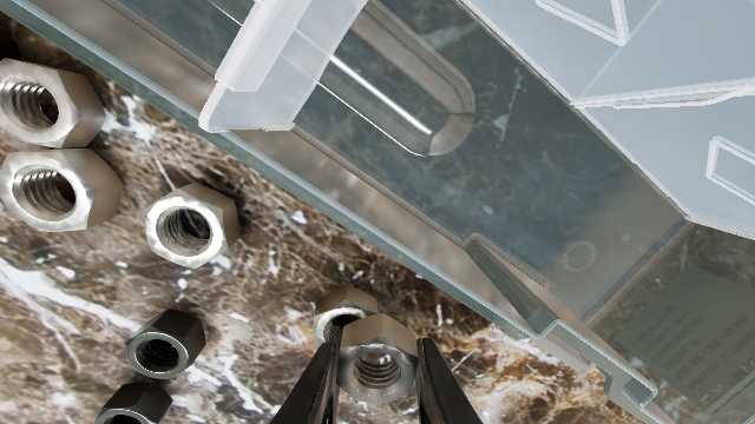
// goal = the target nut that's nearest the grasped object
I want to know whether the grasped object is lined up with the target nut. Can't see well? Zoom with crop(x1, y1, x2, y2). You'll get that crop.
crop(260, 194, 490, 424)
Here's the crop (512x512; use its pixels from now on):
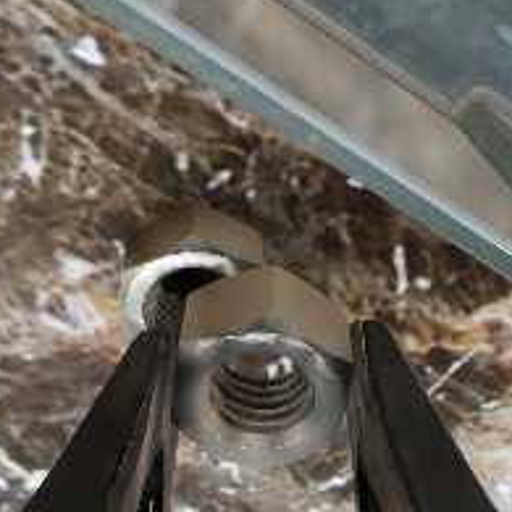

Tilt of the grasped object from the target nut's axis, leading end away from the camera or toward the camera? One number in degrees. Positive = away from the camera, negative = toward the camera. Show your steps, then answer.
If it were straight, the grasped object would be seen about 42° from end-on
It's seen about 42° from end-on
Its back end leans 42 - 42 = 0°
So: 0

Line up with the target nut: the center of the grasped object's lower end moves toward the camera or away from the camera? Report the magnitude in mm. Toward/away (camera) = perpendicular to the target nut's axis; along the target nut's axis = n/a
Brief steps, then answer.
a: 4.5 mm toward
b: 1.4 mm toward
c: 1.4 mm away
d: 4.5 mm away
Leading end at (261, 334), target nut at (193, 310)
Gap along the axis ≈ 8.1 mm
Pushed straight on, it lands at (257, 298)
Its miss has a component of 7.1 px toward the camera
Scale that way ≈ 5.1 px/mm
Offset = 7.1 / 5.1 = 1.4 mm
So: c

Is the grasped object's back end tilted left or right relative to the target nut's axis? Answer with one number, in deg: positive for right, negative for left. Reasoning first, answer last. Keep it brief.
Leading end at (261, 334)
10 mm back along its center line: (260, 387)
If it were straight, that would be at (267, 386)
The difference has a component of 7.0 px left
At about 7.24 px/mm, that's 7.0 / 7.24 = 1.0 mm
Its back end leans asin(1.0 / 10) = 6° that way, so its leading end points right
So: -6

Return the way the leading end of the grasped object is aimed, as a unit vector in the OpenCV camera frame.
[0.02, -0.30, 0.95]
